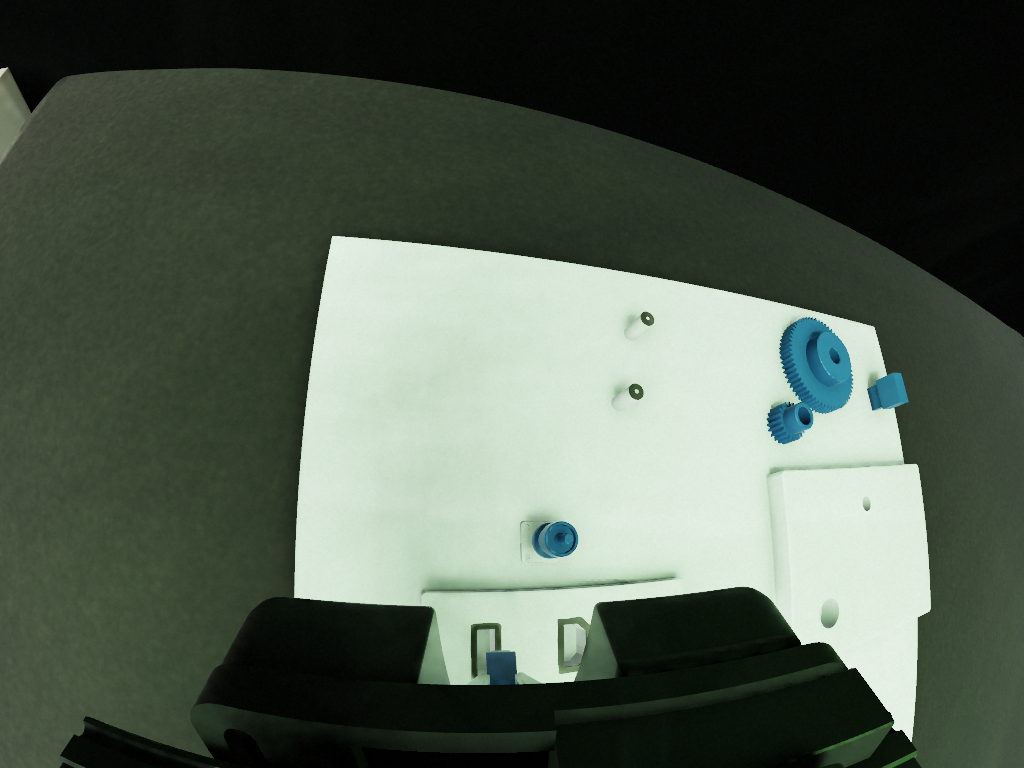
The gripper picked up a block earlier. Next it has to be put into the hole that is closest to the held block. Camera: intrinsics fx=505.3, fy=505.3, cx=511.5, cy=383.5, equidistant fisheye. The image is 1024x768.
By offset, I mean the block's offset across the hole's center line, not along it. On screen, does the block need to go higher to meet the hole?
Yes
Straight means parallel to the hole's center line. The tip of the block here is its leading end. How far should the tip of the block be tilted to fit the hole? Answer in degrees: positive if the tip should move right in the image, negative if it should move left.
-12°
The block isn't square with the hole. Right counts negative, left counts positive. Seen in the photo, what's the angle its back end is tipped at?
12°
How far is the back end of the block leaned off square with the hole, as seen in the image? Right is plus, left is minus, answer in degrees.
-12°
